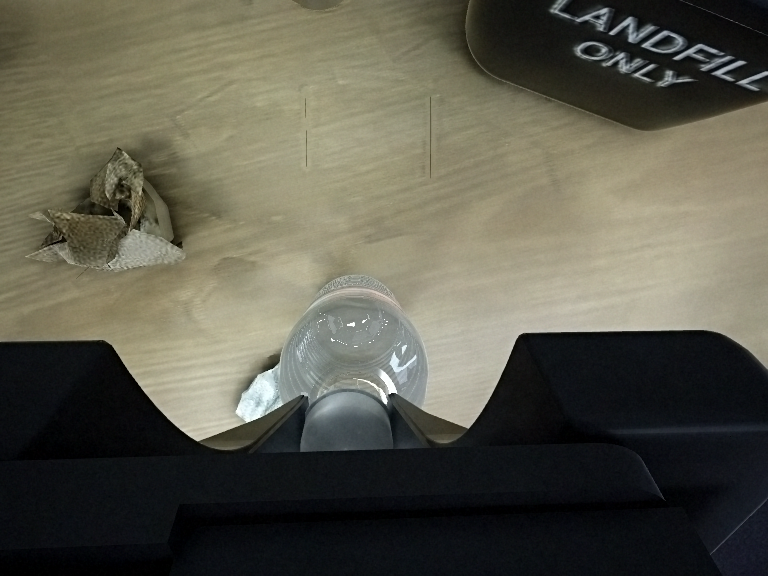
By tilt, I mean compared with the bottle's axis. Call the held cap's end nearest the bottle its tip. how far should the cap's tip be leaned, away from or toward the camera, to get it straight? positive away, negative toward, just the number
+3°

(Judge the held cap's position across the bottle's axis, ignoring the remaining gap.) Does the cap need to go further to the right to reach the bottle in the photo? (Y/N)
Y

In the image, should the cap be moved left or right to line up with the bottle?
Right

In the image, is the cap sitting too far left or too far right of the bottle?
Left

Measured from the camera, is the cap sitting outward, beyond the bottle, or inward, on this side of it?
Outward

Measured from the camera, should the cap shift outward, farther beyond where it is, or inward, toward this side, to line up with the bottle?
Inward
